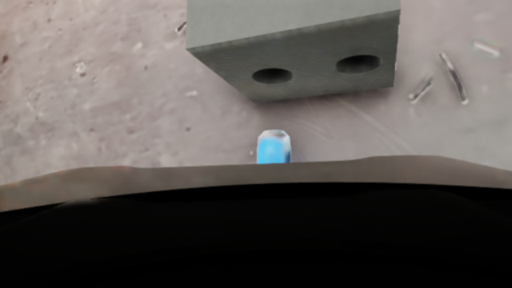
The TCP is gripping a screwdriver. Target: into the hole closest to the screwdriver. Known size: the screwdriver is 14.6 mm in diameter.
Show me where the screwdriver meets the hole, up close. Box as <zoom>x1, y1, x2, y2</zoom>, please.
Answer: <zoom>200, 10, 350, 160</zoom>
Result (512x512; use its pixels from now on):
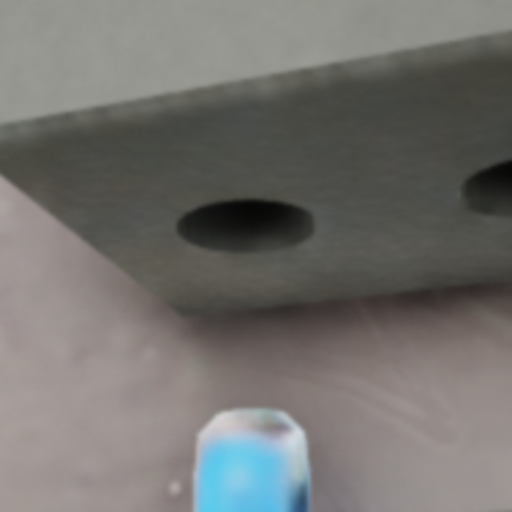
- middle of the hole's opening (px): (247, 227)
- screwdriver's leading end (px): (251, 411)
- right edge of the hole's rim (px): (318, 226)
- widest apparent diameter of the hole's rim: 142 px
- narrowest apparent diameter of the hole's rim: 53 px
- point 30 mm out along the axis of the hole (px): (249, 456)
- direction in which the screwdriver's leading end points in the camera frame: [0.00, -0.99, 0.16]
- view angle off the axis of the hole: 68.5°
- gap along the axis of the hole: 24 mm
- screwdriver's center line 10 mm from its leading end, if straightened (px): (252, 489)
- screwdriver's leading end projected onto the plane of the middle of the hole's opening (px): (249, 233)
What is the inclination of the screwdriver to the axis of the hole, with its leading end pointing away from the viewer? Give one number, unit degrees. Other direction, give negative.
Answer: -1.1
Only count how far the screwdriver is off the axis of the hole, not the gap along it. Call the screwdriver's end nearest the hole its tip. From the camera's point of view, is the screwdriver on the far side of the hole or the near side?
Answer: The far side
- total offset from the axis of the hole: 2 mm
